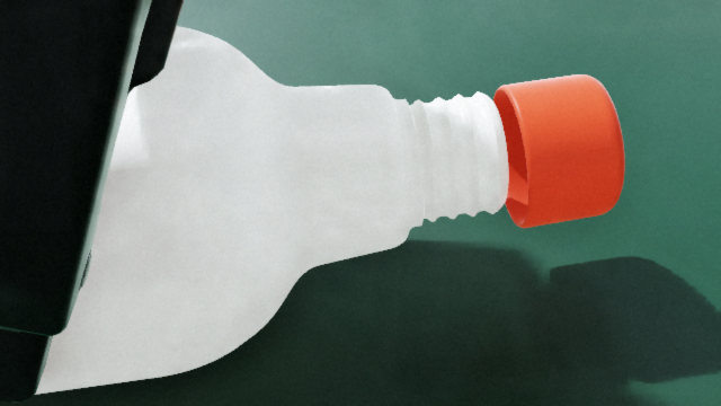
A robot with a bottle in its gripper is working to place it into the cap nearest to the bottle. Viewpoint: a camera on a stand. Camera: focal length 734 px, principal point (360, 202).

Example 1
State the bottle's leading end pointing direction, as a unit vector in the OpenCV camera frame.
[0.99, -0.13, 0.03]
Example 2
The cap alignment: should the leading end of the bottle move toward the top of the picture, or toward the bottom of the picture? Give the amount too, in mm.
Down, 2 mm
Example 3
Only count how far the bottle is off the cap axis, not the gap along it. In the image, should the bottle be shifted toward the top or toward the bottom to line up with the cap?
Toward the bottom
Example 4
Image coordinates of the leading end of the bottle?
(494, 152)
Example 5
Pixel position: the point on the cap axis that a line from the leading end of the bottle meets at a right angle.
(493, 160)
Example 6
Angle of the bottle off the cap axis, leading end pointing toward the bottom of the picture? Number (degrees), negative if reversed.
1
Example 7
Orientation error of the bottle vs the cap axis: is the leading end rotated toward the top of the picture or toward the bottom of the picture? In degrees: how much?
Down, 1 degree
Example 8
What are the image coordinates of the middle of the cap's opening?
(509, 157)
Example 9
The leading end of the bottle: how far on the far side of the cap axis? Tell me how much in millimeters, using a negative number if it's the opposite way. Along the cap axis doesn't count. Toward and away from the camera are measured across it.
-2
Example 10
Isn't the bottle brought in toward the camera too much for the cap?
Yes
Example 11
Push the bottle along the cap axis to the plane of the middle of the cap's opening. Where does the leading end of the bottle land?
(510, 149)
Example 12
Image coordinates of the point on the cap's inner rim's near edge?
(525, 155)
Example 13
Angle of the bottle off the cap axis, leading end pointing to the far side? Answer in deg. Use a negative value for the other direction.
1
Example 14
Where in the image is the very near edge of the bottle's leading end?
(508, 149)
